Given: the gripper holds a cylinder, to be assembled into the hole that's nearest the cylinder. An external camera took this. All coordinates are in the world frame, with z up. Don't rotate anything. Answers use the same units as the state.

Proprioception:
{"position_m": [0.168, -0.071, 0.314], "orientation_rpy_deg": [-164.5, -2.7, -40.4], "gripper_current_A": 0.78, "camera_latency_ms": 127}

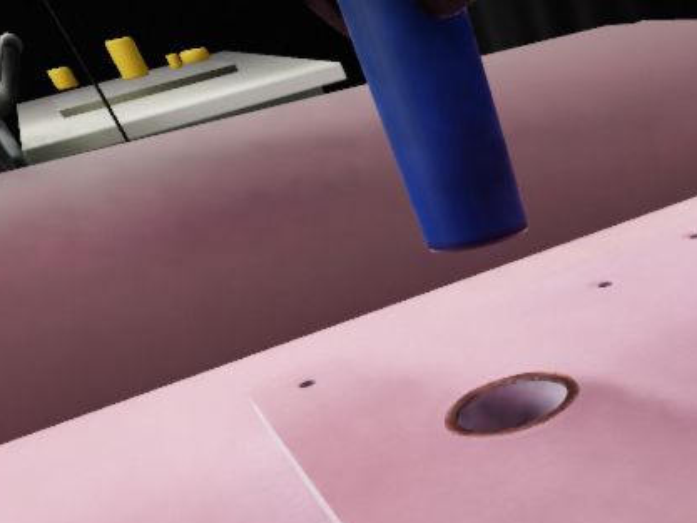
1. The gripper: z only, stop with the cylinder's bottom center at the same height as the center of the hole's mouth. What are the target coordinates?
[0.168, -0.071, 0.291]
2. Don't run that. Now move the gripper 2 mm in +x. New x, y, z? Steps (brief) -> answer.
Now at [0.168, -0.071, 0.314]
Move by [0.002, 0.000, 0.000]
x: 0.168 + 0.002 = 0.170
y: -0.071 + 0.000 = -0.071
z: 0.314 + 0.000 = 0.314
Final answer: [0.170, -0.071, 0.314]
